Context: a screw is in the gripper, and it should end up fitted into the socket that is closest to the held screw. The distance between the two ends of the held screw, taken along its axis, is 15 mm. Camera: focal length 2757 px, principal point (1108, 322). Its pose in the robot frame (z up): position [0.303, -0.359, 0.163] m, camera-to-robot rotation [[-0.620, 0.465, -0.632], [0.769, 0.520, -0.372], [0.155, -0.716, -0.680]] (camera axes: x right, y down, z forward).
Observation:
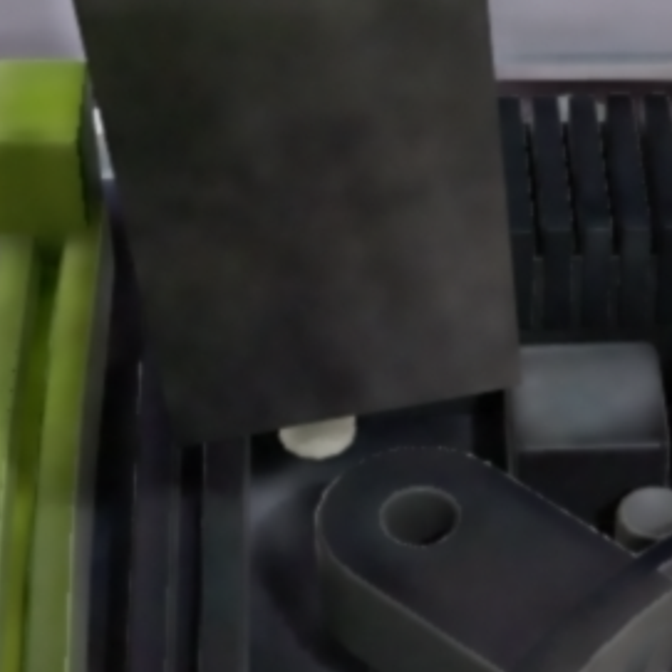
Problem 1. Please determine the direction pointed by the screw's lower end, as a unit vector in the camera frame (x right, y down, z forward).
[-0.16, 0.71, 0.69]

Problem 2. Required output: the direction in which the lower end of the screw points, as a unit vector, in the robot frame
[-0.01, -0.01, -1.00]

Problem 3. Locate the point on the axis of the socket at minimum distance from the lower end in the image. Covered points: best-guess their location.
(417, 396)

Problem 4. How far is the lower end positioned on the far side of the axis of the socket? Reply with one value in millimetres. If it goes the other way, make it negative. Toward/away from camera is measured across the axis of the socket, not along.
-3

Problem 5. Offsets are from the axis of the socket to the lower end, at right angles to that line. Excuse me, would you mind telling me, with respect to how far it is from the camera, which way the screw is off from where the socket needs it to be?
Too near the camera

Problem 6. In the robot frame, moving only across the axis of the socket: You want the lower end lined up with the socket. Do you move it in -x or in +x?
-x

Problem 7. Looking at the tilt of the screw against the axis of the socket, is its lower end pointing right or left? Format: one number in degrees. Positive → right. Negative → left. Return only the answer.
0

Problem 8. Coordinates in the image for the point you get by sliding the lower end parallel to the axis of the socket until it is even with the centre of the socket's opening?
(324, 556)

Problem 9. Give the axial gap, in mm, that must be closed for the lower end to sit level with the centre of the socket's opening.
10 mm

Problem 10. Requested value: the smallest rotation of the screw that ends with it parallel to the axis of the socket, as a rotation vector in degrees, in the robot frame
[0, 0, 0]

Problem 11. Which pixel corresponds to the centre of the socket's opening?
(420, 516)

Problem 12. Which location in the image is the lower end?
(317, 436)

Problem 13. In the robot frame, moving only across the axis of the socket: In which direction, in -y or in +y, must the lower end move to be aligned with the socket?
+y

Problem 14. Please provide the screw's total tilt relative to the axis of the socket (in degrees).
1°
